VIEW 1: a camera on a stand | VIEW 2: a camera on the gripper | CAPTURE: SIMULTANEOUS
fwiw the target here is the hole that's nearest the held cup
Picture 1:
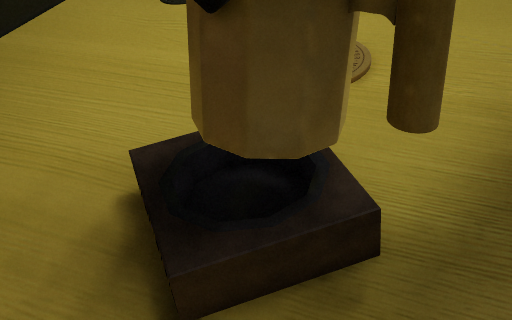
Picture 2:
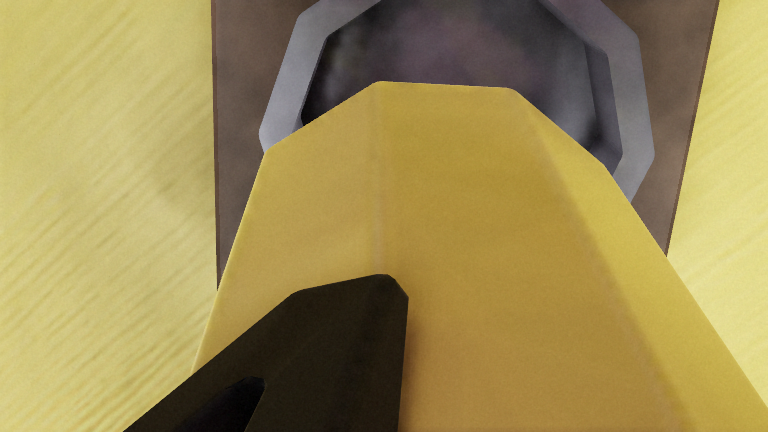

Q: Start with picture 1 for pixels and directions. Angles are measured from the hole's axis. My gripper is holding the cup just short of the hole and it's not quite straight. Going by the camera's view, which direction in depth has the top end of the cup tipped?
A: Away from the camera
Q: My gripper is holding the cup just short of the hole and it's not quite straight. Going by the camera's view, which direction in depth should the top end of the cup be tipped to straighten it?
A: Toward the camera
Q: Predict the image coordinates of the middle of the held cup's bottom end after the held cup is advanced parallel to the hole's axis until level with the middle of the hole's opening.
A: x=274, y=173
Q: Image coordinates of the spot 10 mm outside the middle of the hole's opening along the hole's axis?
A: x=241, y=159
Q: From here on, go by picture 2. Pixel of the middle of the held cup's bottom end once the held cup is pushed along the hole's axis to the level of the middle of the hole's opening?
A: x=418, y=203
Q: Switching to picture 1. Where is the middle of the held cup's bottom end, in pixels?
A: x=268, y=122
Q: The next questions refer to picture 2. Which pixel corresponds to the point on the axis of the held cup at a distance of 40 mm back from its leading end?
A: x=441, y=386
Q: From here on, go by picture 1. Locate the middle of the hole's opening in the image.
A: x=243, y=173
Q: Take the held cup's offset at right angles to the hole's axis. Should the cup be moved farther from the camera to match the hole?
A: Yes
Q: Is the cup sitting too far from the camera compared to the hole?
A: No
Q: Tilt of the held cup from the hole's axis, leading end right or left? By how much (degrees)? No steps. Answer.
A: left, 8 degrees
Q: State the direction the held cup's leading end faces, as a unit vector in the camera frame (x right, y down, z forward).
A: [-0.03, 0.85, 0.52]
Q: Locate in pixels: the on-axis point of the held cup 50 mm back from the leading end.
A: x=272, y=31
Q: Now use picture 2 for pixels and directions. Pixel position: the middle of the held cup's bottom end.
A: x=425, y=257
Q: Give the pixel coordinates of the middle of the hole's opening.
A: x=457, y=145
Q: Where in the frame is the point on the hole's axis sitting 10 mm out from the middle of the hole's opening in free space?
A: x=461, y=156
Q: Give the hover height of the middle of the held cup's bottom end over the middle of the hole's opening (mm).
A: 34.6 mm
